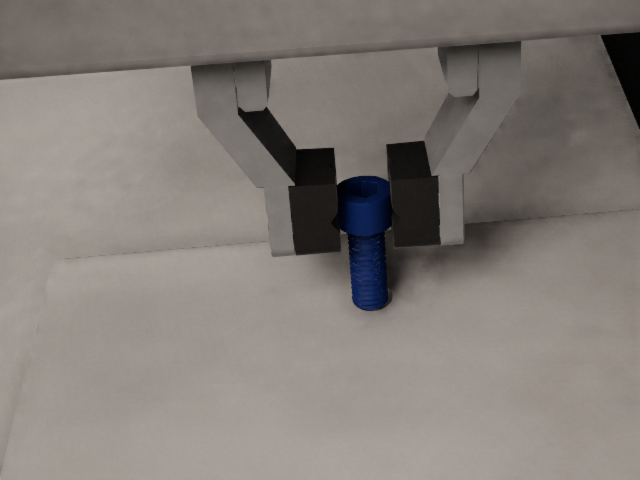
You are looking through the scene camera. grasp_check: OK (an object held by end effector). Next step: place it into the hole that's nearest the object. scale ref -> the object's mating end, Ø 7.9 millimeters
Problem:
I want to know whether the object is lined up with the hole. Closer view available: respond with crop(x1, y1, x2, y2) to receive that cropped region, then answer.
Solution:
crop(280, 180, 470, 370)
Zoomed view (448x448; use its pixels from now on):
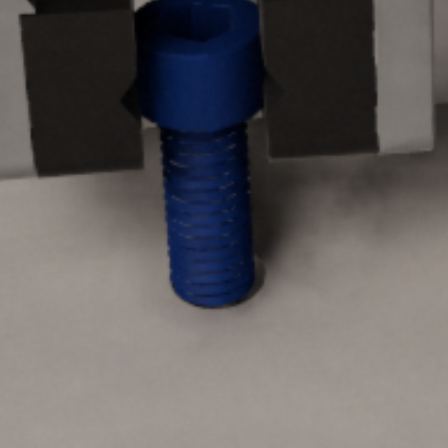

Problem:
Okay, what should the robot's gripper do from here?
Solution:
Swing the object's tail end 9° toward the camera, pivoting on its lower end. Shift the object 1 mm right and 2 mm away from the camera. Then guide it straight in.
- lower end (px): x=212, y=281
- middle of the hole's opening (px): x=217, y=275
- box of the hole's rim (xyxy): [171, 243, 263, 307]
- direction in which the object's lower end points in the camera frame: [0.07, 0.85, 0.51]
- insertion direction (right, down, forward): [0.10, 0.76, 0.64]
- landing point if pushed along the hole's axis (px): x=213, y=293
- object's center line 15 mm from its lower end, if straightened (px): x=201, y=160
